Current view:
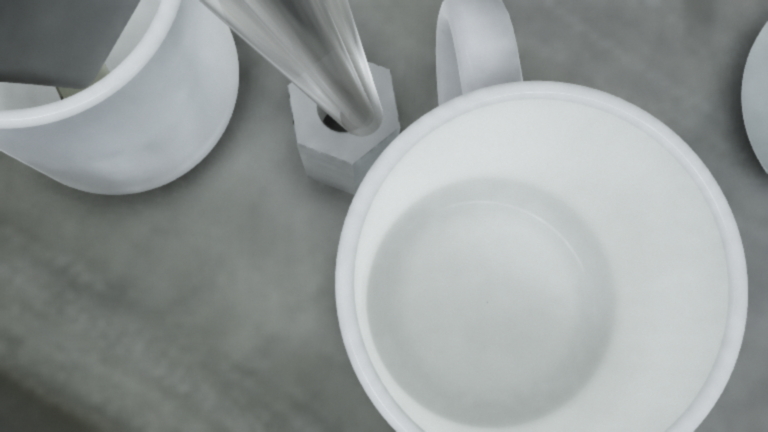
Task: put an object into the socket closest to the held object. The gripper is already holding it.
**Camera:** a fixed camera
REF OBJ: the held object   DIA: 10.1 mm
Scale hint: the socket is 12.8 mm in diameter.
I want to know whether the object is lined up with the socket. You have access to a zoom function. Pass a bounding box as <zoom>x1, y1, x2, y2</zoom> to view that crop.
<zoom>310, 20, 480, 190</zoom>
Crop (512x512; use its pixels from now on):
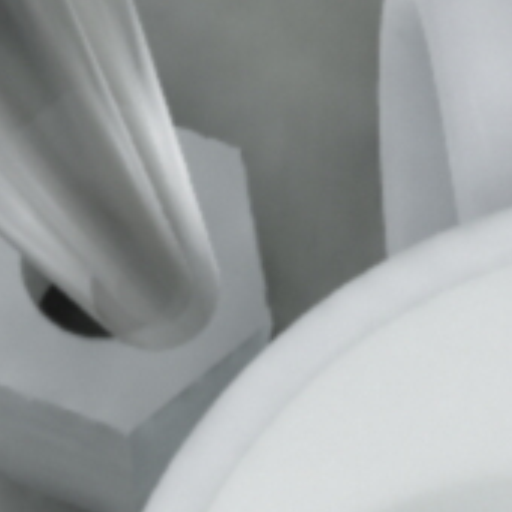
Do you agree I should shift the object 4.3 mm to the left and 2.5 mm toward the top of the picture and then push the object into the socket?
Not yet. Swing the object's rear end 2° to the right and 10° toward the top of the picture, pivoting on its bottom. Then make that move, and guide it straight in.
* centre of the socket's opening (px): [101, 258]
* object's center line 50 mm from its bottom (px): [118, 230]
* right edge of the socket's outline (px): [183, 259]
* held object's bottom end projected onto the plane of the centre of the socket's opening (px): [155, 289]
